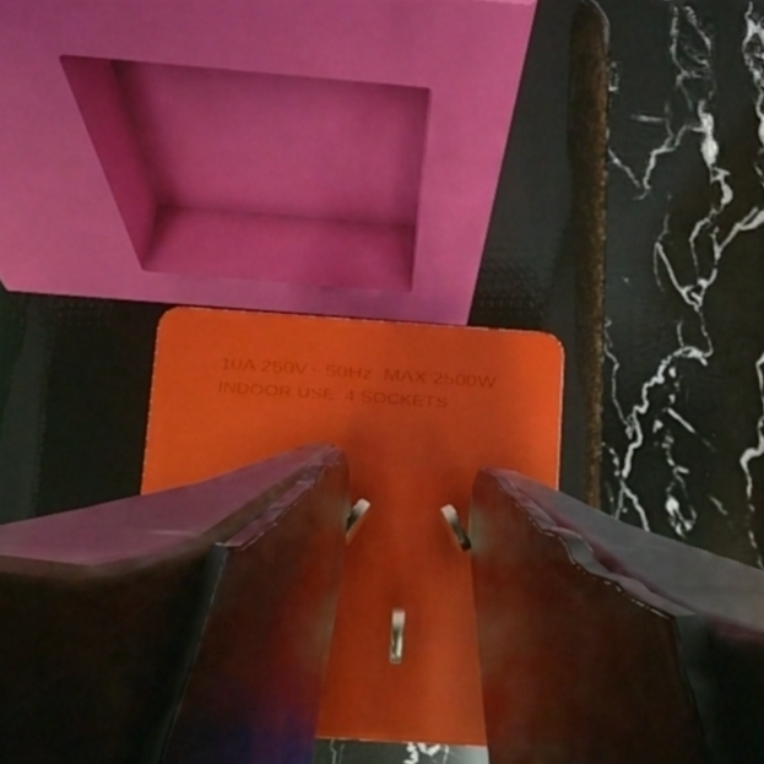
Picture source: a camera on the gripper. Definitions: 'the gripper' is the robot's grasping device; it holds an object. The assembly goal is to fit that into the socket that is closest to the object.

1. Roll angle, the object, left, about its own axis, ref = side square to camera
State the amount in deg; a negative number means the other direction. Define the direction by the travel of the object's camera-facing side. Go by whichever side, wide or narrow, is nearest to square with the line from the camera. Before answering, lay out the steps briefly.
Across its leading end, its midline runs from [206, 351] to [530, 373]
Square to the camera, that would run from [205, 349] to [528, 375]
So it's rolled about 3° left
Final answer: 3

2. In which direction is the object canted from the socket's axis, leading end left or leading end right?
left

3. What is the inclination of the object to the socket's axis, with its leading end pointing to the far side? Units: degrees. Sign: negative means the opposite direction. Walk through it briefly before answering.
If it were straight, the object would be seen about 60° from end-on
It's seen about 77° from end-on
Its tail end leans 77 - 60 = 17° to the far side, so its leading end points to the near side
Final answer: -17

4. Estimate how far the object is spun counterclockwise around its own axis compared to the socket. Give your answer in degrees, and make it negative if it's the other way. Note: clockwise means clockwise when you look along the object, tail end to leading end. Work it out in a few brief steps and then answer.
Across its leading end, its midline runs from [206, 351] to [530, 373]
Matched to the socket, that would run from [205, 350] to [529, 374]
So it's rolled about 1° counterclockwise
Final answer: 1
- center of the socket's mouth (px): [265, 193]
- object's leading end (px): [369, 362]
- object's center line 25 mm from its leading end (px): [359, 500]
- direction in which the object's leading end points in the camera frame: [0.06, -0.99, 0.11]
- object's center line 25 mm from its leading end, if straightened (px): [359, 491]
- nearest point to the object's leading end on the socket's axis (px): [241, 351]
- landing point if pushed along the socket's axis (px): [381, 205]
